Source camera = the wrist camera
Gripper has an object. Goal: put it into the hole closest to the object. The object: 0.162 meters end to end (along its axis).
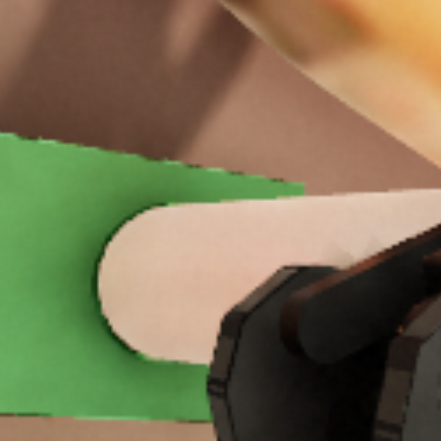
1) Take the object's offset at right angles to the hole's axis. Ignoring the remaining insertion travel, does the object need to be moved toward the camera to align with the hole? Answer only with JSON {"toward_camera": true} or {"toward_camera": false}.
{"toward_camera": false}
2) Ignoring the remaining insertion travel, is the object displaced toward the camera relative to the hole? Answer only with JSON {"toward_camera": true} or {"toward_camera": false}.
{"toward_camera": true}
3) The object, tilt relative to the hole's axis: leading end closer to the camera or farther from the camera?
closer
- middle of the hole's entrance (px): (171, 281)
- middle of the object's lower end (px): (163, 281)
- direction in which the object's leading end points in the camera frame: [-0.63, 0.05, 0.77]
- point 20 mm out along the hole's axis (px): (211, 288)
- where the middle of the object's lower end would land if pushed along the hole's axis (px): (159, 280)
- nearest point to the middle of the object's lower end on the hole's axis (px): (176, 282)
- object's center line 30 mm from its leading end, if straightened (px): (225, 291)
